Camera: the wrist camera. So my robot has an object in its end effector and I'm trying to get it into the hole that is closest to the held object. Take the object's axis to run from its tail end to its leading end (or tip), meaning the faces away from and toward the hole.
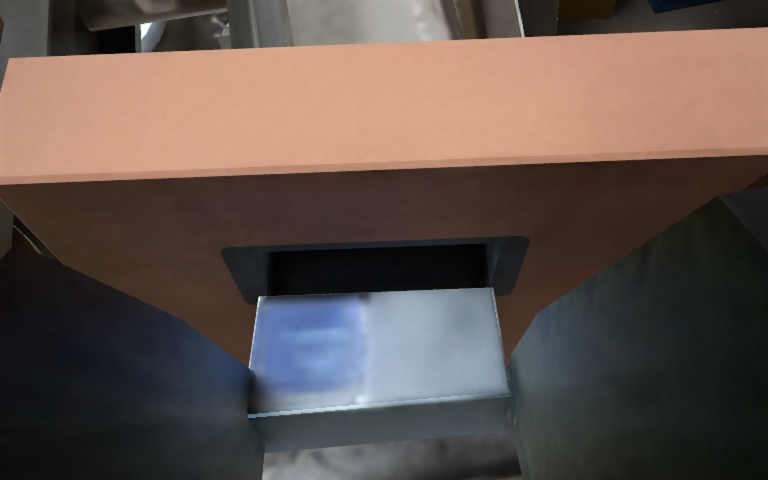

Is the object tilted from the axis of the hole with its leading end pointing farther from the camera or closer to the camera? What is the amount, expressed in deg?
7° farther

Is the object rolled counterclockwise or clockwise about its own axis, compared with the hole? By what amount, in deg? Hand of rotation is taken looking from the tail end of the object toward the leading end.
1° counterclockwise

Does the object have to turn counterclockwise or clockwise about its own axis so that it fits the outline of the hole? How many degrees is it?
1° clockwise

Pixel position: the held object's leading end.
(377, 315)

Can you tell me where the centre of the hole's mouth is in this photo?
(376, 273)

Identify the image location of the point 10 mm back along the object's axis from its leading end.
(379, 389)

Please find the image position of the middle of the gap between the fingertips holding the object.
(372, 343)

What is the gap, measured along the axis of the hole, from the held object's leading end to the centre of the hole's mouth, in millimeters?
5.8

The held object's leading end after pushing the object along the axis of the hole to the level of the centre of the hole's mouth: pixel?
(376, 273)

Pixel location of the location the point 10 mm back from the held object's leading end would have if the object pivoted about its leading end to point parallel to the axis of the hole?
(379, 392)
